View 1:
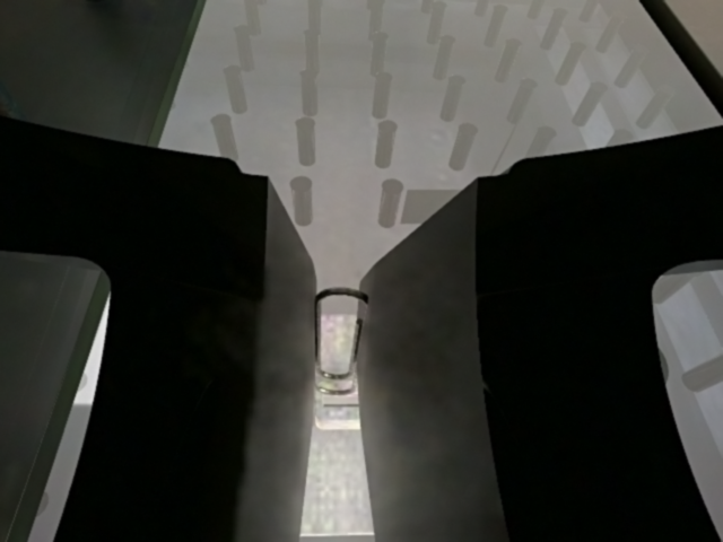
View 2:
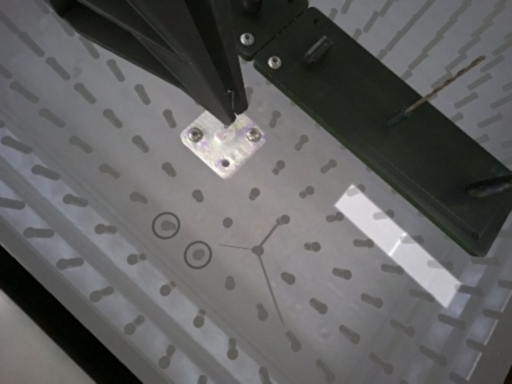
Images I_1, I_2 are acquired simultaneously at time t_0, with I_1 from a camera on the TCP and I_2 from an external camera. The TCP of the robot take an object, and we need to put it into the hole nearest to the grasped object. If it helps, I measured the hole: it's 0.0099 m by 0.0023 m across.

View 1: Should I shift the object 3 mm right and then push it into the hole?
Not yet. Roll the object 6 degrees counterclockwise, as seen from its upper end. Then make that move, and guide it straight in.
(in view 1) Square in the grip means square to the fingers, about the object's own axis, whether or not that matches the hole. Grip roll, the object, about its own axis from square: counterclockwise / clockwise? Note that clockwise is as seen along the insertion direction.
clockwise
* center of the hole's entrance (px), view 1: [351, 399]
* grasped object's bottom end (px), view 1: [333, 393]
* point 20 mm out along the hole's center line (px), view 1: [357, 355]
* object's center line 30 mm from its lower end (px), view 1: [339, 310]
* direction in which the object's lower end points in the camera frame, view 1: [-0.08, 0.55, 0.83]
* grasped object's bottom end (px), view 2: [228, 126]
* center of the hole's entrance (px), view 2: [224, 130]
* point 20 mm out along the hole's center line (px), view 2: [224, 113]
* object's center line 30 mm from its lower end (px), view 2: [229, 96]
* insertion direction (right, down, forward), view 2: [-0.12, 0.20, 0.97]
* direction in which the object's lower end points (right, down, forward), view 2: [-0.11, 0.19, 0.98]
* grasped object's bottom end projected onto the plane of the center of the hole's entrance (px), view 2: [228, 128]
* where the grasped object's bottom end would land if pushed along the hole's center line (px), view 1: [333, 396]
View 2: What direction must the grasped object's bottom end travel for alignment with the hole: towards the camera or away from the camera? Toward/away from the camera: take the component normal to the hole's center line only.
towards
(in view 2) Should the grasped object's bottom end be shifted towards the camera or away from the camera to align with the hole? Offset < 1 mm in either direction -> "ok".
towards
